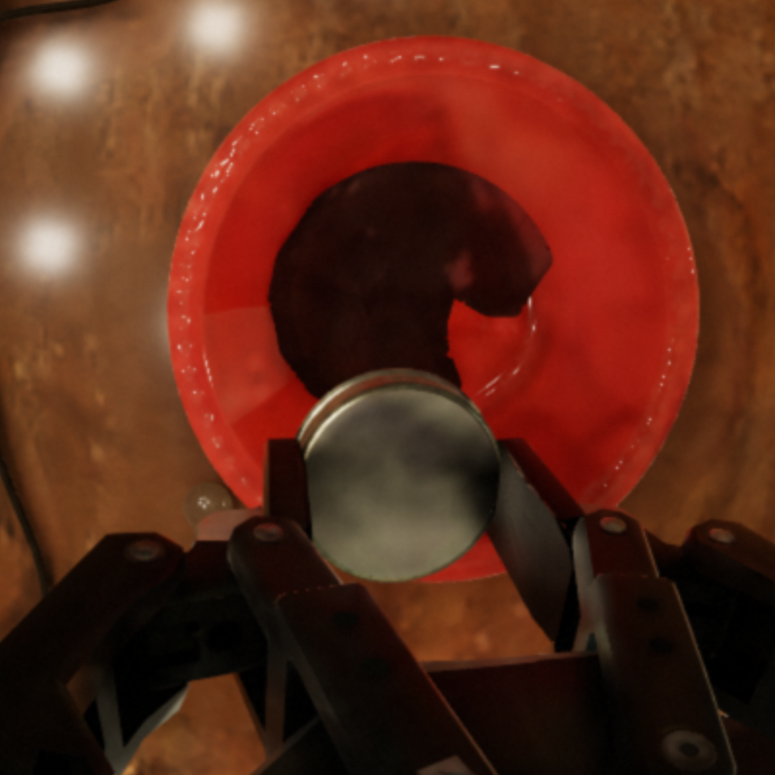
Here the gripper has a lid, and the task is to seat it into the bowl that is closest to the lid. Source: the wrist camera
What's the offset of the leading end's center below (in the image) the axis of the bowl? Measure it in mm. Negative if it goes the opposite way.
28.3

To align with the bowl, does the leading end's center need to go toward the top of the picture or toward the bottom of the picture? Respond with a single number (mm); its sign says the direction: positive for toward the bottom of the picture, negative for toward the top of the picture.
-28.3

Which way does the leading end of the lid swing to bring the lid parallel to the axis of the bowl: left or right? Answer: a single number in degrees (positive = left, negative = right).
-9

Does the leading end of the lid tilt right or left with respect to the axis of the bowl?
Left

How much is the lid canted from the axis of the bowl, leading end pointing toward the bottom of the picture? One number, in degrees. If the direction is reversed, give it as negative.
-2

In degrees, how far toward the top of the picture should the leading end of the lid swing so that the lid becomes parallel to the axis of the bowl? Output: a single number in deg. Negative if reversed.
-2
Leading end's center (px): [392, 471]
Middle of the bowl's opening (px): [444, 319]
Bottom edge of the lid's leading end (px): [387, 566]
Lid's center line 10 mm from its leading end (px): [400, 487]
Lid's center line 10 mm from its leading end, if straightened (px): [393, 485]
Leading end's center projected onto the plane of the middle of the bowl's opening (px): [389, 425]
